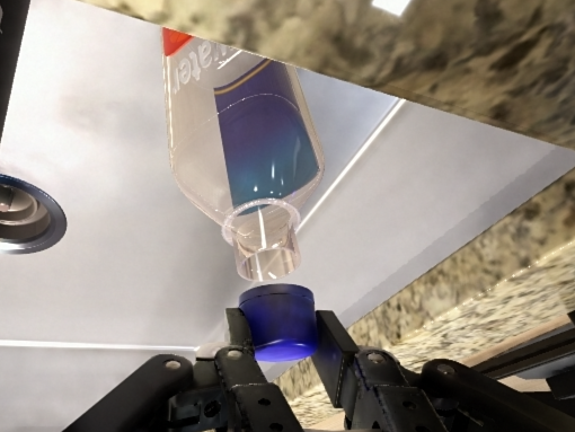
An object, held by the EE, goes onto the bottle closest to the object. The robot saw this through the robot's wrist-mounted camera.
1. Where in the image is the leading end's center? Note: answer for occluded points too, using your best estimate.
[275, 298]
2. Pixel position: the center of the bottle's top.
[269, 265]
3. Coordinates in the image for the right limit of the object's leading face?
[313, 294]
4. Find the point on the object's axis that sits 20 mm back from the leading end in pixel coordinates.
[278, 346]
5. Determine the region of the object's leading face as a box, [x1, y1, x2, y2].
[237, 283, 313, 311]
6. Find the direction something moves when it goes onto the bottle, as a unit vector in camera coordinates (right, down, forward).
[-0.10, -0.86, 0.49]
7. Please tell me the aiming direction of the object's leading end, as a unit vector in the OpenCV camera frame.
[-0.01, -0.92, 0.40]
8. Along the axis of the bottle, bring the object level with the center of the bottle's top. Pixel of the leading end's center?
[271, 281]
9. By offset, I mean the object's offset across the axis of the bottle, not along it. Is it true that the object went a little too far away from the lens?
Yes
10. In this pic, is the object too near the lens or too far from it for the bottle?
Too far
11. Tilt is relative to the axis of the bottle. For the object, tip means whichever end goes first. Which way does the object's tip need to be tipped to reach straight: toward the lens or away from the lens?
Away from the lens, by 5°.
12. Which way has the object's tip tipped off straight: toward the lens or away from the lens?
Toward the lens, by 5°.
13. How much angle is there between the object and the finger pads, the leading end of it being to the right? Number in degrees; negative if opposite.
-1
